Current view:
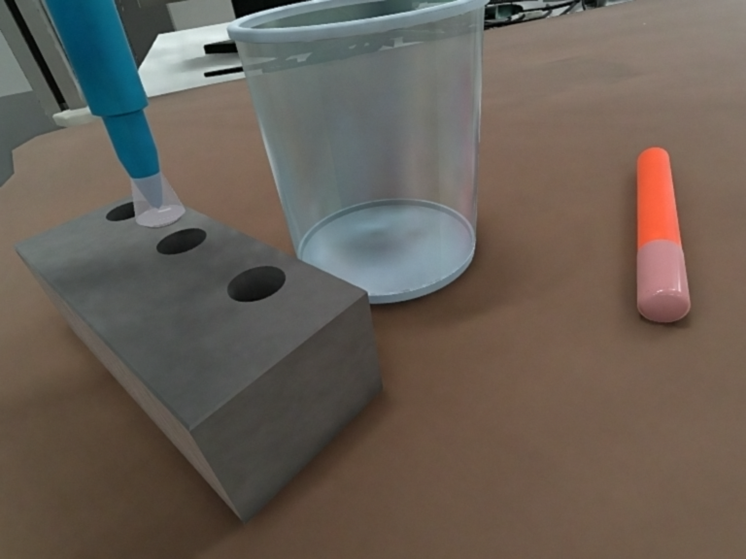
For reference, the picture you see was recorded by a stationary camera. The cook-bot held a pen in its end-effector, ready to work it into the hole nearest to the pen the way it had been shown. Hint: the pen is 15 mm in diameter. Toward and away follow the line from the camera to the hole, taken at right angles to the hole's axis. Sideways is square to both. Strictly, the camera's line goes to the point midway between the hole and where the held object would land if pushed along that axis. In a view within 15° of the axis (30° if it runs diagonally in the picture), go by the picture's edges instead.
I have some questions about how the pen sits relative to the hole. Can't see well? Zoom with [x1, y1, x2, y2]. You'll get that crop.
[0, 40, 270, 310]
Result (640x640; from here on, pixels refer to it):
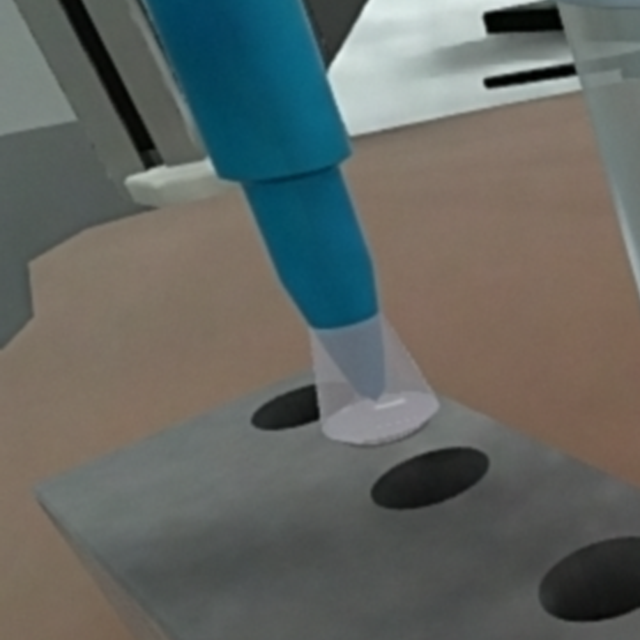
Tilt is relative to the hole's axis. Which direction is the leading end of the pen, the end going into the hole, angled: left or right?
left
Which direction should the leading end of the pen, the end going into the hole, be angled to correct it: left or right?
right
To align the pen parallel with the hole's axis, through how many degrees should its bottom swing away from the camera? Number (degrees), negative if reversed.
1
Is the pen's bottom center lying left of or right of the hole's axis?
left
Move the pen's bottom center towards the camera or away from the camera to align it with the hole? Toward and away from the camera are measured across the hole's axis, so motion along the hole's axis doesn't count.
away
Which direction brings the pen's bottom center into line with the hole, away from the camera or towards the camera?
away
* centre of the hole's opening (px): (430, 477)
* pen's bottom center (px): (386, 428)
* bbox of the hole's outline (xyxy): [370, 447, 489, 509]
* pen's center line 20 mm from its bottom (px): (333, 286)
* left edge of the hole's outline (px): (370, 498)
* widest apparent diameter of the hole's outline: 124 px
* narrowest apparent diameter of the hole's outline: 52 px
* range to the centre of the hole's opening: 17.1 cm
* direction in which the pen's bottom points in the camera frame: [0.08, 0.83, 0.56]
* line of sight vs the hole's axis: 64 degrees
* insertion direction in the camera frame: [0.12, 0.80, 0.59]
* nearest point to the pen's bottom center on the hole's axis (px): (402, 411)
